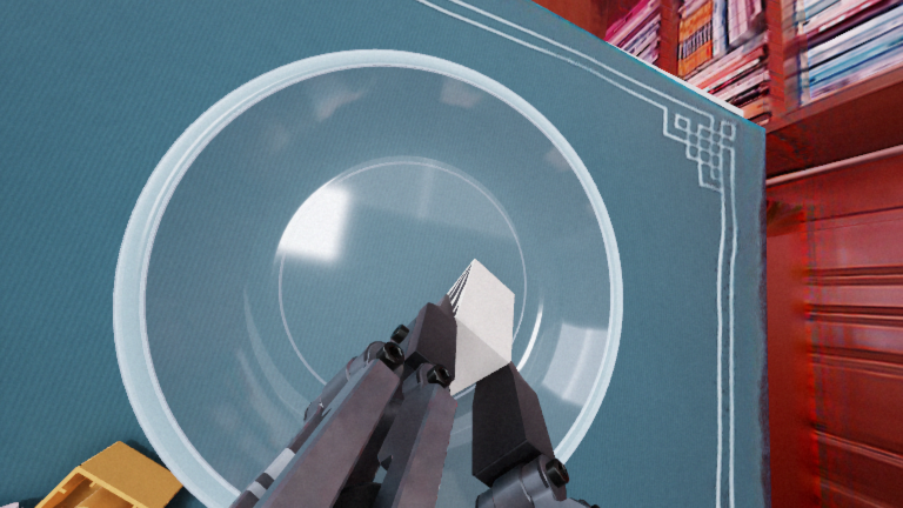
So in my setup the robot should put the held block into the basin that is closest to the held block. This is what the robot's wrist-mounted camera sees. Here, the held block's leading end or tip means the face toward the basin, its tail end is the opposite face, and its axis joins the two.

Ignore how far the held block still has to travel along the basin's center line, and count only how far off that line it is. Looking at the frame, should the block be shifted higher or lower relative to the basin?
Higher
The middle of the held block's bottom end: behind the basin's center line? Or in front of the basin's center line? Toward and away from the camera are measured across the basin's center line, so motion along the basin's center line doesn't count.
behind
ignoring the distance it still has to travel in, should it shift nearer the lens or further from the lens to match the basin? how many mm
nearer the lens, 13.3 mm
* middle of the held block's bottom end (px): (456, 327)
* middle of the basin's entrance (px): (433, 277)
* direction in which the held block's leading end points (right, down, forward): [-0.30, 0.10, 0.95]
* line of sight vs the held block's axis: 20°
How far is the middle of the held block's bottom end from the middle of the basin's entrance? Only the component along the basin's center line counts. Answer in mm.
Unclear when looking along the axis: probably 0 to 8 mm. A side view would help.
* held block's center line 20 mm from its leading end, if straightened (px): (473, 333)
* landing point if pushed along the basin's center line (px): (454, 326)
